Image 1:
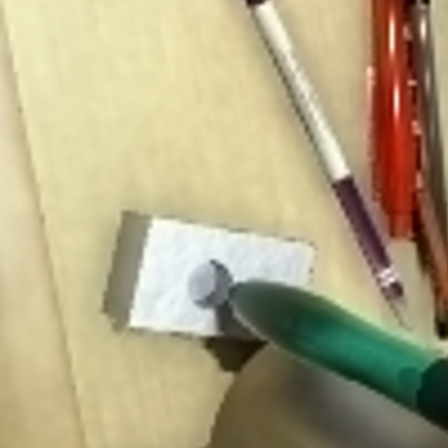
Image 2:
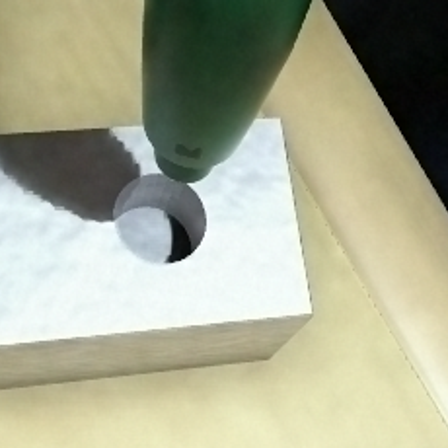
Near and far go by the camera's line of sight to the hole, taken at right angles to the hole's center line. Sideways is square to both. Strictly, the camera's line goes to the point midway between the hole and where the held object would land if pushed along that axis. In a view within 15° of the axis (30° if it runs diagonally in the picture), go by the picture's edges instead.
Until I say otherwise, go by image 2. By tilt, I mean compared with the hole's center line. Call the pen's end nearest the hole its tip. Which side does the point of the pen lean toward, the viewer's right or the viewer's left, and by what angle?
The viewer's right, 3°

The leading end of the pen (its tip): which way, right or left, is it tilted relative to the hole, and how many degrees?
Right, 3°

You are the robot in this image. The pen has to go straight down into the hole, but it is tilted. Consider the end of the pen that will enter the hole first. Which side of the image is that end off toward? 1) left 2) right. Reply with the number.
2
